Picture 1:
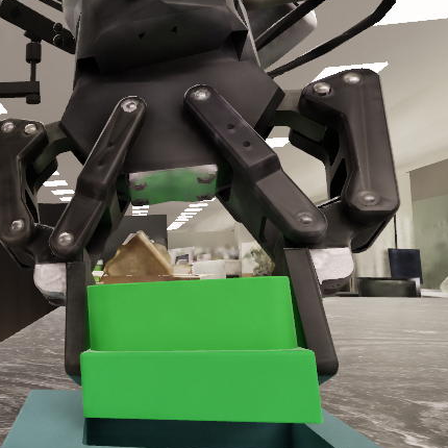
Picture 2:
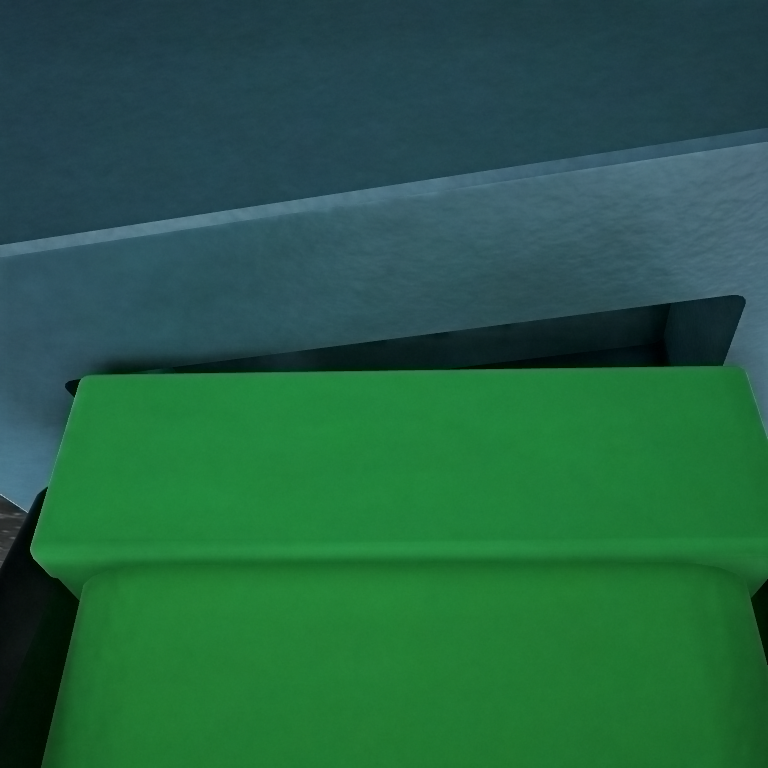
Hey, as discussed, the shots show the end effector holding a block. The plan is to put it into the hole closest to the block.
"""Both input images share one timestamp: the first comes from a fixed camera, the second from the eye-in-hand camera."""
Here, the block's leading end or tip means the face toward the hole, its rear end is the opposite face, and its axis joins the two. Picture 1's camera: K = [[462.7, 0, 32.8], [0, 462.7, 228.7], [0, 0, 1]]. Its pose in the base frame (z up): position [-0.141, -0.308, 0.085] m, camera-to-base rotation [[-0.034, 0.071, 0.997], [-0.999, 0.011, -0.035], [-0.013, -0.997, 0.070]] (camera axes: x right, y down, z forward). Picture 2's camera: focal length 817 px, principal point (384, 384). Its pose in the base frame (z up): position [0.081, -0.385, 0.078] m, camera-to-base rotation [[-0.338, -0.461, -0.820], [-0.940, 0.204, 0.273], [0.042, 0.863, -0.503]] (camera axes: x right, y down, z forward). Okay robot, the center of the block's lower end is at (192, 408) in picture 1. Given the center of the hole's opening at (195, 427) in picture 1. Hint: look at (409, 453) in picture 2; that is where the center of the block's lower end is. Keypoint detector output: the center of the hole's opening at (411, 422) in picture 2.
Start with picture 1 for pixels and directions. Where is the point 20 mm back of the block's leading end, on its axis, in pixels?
(186, 341)
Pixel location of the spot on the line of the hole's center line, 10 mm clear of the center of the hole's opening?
(194, 393)
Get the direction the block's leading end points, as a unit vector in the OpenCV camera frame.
[0.04, 0.98, -0.17]
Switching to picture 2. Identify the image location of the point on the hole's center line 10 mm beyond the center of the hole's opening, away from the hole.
(416, 504)
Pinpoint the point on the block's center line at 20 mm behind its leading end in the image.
(411, 636)
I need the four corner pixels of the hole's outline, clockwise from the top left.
(58, 381), (749, 292), (690, 454), (188, 507)
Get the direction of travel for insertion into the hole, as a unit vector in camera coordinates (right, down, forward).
[-0.04, -0.86, 0.50]
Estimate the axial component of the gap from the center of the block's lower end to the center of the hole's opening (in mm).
4.9
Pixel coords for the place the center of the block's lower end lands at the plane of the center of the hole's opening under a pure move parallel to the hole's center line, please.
(407, 414)
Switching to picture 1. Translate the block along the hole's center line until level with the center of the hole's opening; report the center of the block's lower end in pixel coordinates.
(193, 424)
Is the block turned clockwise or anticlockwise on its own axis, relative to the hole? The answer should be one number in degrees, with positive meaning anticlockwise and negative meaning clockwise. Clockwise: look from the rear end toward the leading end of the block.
-8
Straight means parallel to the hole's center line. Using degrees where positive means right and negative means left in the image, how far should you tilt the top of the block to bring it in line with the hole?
3°
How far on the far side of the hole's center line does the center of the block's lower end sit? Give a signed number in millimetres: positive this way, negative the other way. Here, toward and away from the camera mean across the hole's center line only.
1.9
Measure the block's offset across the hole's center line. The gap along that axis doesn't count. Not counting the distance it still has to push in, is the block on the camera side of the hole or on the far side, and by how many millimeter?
On the far side, 1.9 mm.
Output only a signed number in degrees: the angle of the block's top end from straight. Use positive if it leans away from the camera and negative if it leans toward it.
5
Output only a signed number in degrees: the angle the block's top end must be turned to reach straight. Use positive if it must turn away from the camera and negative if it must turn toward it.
-5
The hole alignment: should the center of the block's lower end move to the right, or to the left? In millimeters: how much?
0.5 mm right
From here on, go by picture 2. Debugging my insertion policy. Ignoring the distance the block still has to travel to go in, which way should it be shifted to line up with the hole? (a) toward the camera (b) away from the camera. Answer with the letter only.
b
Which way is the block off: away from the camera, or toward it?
toward
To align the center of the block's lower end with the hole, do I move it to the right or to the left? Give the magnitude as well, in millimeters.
0.4 mm right
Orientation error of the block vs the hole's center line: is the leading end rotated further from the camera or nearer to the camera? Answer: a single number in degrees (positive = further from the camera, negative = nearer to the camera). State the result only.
5
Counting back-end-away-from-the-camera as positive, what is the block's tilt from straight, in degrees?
-5 degrees
